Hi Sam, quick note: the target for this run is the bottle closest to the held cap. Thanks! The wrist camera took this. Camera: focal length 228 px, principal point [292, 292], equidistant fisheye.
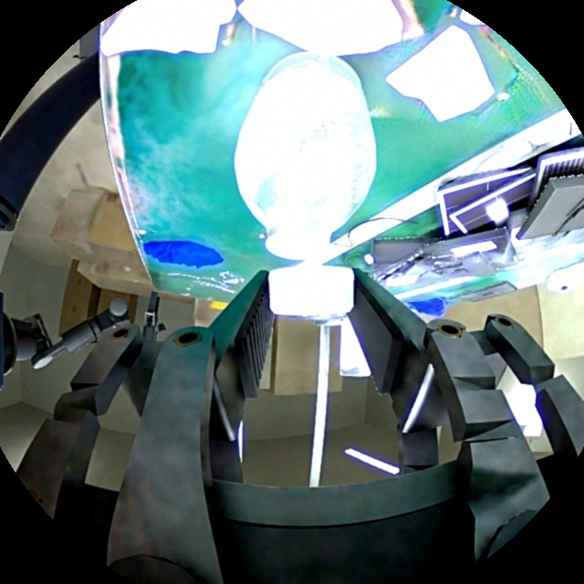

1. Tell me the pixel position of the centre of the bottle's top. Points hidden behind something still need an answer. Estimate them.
[297, 246]
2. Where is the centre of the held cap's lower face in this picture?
[311, 271]
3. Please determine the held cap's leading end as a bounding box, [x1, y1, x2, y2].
[269, 265, 353, 275]
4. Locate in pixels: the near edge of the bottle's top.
[297, 230]
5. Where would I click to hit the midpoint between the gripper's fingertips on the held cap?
[310, 290]
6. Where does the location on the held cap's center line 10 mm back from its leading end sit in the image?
[311, 295]
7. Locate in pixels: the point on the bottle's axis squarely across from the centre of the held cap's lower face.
[296, 275]
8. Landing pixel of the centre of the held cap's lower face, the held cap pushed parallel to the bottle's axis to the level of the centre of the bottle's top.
[311, 241]
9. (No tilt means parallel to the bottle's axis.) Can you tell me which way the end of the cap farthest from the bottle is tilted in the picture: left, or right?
Right
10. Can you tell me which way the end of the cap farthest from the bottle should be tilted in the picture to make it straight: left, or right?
Left
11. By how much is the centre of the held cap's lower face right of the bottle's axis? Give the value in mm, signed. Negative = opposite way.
6.3
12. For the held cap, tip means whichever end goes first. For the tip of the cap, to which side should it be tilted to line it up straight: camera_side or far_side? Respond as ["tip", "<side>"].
["tip", "far_side"]
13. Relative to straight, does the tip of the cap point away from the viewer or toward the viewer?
toward
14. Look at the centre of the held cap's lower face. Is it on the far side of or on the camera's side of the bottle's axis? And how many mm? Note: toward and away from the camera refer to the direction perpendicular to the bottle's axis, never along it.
6.0 mm to the camera's side
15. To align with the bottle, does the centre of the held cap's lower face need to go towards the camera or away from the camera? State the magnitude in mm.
6.0 mm away
